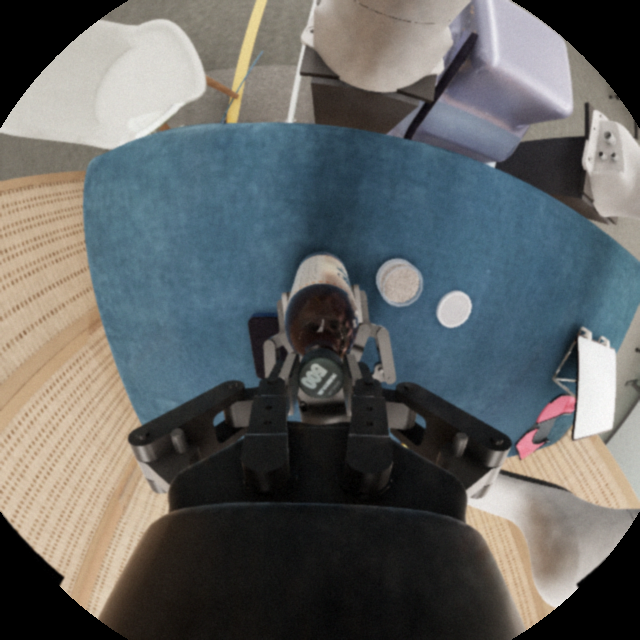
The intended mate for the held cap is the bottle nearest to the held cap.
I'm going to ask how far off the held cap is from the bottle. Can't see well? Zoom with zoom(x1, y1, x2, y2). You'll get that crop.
zoom(290, 330, 390, 430)
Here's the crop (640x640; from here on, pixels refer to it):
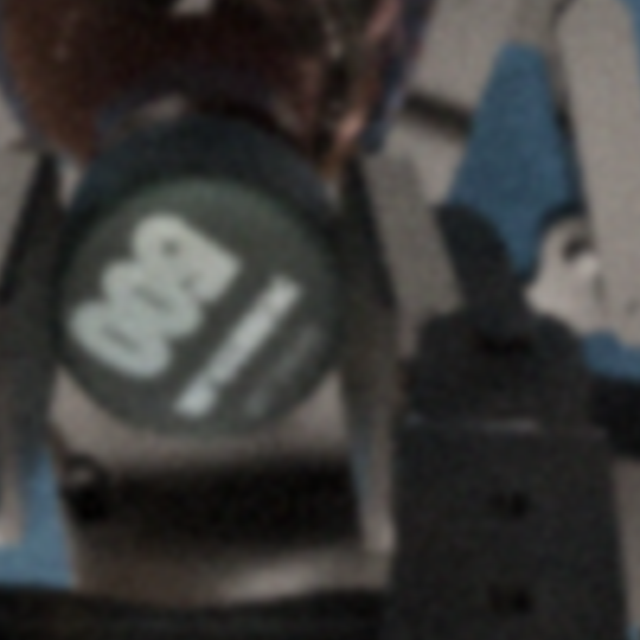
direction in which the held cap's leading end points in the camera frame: [0.02, -0.23, 0.97]
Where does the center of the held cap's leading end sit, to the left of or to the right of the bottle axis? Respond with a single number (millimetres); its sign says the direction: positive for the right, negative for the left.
0
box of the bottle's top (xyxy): [85, 93, 313, 277]
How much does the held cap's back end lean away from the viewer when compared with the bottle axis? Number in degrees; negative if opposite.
-14
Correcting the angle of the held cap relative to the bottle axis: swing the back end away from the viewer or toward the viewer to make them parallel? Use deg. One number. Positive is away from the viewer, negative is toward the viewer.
14
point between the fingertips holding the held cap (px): [198, 273]
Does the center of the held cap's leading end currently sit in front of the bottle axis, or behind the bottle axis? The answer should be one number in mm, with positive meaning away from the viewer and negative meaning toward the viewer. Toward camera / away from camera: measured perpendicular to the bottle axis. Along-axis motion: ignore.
-1
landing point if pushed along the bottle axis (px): [200, 184]
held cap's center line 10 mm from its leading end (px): [198, 290]
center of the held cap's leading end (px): [199, 247]
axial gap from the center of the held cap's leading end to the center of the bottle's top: 11 mm
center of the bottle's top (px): [200, 189]
